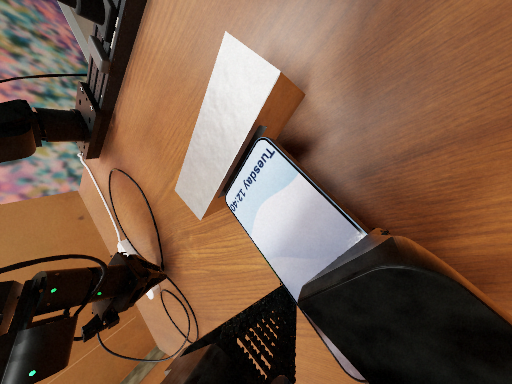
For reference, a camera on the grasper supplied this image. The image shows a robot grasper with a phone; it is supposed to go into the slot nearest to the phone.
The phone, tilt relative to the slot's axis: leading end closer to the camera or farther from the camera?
Farther
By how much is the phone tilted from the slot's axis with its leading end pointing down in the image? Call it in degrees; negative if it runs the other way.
-5
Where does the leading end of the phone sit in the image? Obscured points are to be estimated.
(241, 170)
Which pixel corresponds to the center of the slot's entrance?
(239, 166)
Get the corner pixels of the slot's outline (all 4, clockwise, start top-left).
(259, 125), (267, 126), (226, 194), (217, 198)
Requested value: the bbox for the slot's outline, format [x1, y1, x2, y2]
[217, 125, 267, 198]
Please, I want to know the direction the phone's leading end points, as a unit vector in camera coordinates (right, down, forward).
[-0.59, -0.72, 0.35]
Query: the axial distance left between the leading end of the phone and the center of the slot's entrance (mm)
4.5
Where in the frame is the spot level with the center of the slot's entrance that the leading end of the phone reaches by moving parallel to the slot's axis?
(238, 166)
